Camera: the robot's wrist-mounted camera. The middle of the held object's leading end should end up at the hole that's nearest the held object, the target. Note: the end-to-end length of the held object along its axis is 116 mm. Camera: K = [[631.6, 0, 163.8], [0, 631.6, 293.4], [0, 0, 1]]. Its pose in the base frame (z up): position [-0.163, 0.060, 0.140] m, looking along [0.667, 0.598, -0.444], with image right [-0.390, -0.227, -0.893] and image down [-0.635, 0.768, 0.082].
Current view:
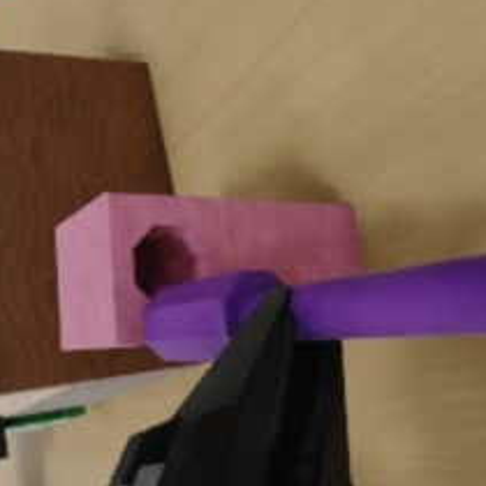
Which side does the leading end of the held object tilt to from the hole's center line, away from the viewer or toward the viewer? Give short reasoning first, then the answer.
If it were straight, the held object would be seen about 27° from end-on
It's seen about 25° from end-on
Its rear end leans 27 - 25 = 2° toward the viewer, so its leading end points away from the viewer
Final answer: away

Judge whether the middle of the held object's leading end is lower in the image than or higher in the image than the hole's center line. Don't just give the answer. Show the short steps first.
Leading end at [174, 323], hole at [172, 266]
Gap along the axis ≈ 2.7 mm
Pushed straight in, it lands at [169, 324]
Its miss has a component of 55.9 px toward the bottom of the picture
Scale that way ≈ 3.89 px/mm
Offset = 55.9 / 3.89 = 14.4 mm
Final answer: lower

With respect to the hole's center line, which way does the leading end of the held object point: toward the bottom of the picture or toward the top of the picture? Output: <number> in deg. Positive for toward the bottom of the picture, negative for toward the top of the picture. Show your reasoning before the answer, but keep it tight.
Leading end at [174, 323]
50 mm back along its center line: [292, 312]
If it were straight, that would be at [298, 306]
The difference has a component of 4.6 px toward the bottom of the picture
At about 5.55 px/mm, that's 4.6 / 5.55 = 0.8 mm
Its rear end leans asin(0.8 / 50) = 1° that way, so its leading end points toward the top of the picture
Final answer: -1

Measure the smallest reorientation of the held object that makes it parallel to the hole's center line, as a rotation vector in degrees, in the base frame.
[1, -1, 1]

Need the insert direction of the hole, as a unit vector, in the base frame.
[0.70, 0.72, 0.00]

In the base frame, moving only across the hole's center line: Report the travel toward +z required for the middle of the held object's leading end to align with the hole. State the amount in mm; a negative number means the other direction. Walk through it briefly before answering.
Move toward the bottom of the picture ≈ -14.4 mm, along [-0.71, 0.69, -0.12]
Move away from the viewer ≈ 4.5 mm, along [0.09, -0.09, -0.99]
z: -14.4 × -0.12 + 4.5 × -0.99 = -2.7 mm
Final answer: -2.7

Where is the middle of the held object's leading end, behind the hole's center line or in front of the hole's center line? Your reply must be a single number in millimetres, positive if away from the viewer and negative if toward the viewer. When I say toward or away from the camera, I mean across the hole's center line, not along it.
-4.5

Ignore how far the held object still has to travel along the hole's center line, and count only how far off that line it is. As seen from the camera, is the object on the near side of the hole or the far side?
near

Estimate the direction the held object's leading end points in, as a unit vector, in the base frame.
[0.71, 0.70, -0.03]

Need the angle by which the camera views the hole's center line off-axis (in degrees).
28°

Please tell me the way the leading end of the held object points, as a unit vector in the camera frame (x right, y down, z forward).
[-0.41, 0.08, 0.91]
